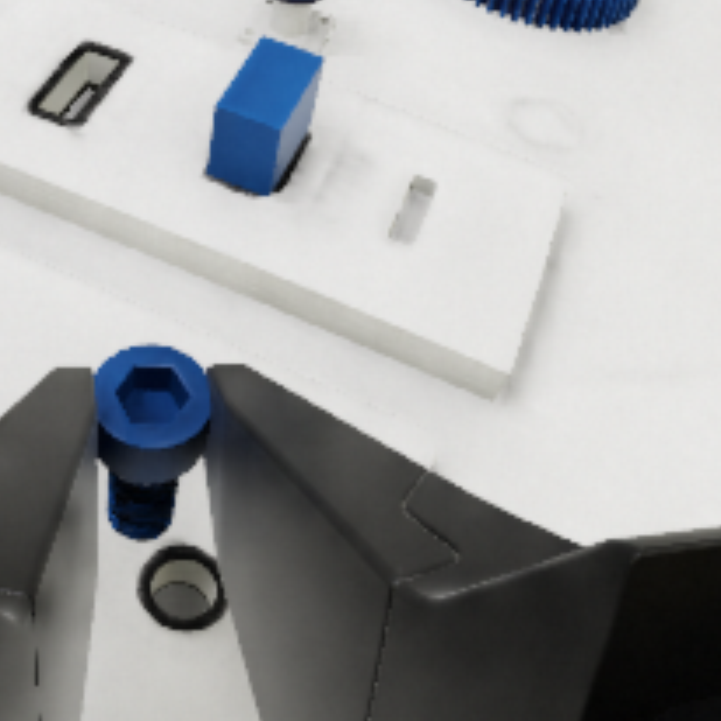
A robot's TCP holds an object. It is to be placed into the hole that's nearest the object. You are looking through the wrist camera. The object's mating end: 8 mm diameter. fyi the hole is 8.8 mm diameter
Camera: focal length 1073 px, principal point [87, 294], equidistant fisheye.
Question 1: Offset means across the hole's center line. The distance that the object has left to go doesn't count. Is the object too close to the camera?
No.
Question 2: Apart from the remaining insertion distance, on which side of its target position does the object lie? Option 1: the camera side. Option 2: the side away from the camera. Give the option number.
2
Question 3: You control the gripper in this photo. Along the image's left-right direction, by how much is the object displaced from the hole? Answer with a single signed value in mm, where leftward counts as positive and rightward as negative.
+7 mm
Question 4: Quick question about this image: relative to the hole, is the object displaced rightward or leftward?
It's displaced leftward.
